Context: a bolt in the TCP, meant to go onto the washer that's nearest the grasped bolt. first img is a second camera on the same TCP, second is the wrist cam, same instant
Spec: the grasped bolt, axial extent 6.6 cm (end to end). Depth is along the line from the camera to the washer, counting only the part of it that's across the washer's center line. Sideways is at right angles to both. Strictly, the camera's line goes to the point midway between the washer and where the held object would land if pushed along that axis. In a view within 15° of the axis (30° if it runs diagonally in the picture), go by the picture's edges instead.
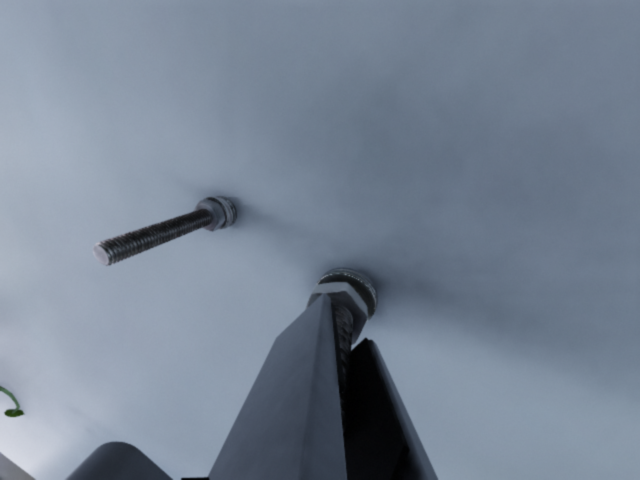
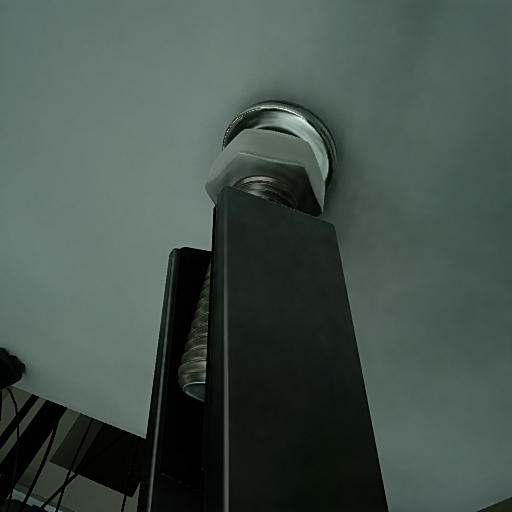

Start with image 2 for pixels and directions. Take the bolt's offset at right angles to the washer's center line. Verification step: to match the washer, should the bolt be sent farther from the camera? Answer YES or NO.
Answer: YES
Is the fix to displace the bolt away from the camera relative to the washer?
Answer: Yes
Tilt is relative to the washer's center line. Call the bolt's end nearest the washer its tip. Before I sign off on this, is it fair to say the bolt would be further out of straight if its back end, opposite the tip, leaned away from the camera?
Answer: Yes
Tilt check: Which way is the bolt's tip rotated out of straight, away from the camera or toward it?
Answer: The tip is rotated 4° toward the camera.
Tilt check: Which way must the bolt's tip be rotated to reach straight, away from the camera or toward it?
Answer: The tip must be rotated 4° away from the camera.
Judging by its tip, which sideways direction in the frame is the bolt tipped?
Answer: Left
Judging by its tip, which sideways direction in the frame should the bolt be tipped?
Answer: Right
